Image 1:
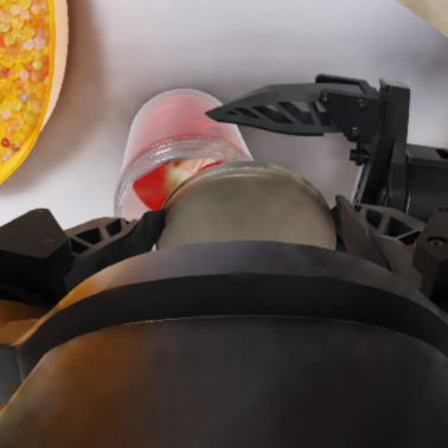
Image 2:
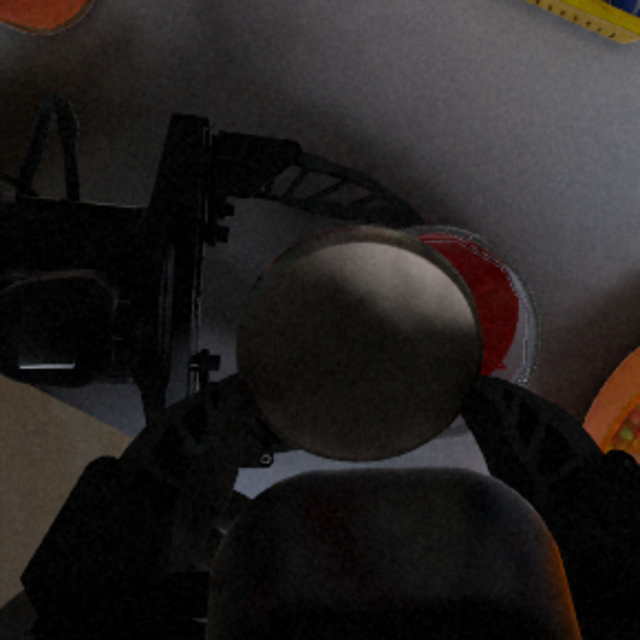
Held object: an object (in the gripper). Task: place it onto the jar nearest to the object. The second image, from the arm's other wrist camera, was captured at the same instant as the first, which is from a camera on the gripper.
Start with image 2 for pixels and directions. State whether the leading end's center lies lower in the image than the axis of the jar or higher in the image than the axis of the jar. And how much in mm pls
0.5 mm higher

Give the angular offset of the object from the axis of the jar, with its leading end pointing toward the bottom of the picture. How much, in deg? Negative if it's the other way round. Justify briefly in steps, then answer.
Leading end at (360, 345)
10 mm back along its center line: (361, 357)
If it were straight, that would be at (355, 352)
The difference has a component of 4.8 px toward the bottom of the picture
At about 2.91 px/mm, that's 4.8 / 2.91 = 1.6 mm
Its rear end leans asin(1.6 / 10) = 9° that way, so its leading end points toward the top of the picture
=> -9

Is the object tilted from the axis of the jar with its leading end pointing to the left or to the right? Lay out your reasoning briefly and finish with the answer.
Leading end at (360, 345)
10 mm back along its center line: (361, 357)
If it were straight, that would be at (355, 352)
The difference has a component of 6.2 px to the right
At about 2.93 px/mm, that's 6.2 / 2.93 = 2.1 mm
Its rear end leans asin(2.1 / 10) = 12° that way, so its leading end points to the left
=> Left
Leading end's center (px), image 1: (245, 242)
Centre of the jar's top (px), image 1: (193, 222)
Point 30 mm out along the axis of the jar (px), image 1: (200, 264)
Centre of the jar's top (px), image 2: (429, 337)
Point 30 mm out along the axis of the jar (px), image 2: (423, 357)
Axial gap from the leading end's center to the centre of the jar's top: 19.3 mm
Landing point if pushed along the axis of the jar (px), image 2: (370, 333)
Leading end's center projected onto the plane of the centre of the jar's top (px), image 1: (237, 217)

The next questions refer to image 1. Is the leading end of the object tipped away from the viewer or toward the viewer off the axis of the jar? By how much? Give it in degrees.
11° away

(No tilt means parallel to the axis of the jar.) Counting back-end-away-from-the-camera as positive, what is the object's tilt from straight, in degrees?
-11 degrees
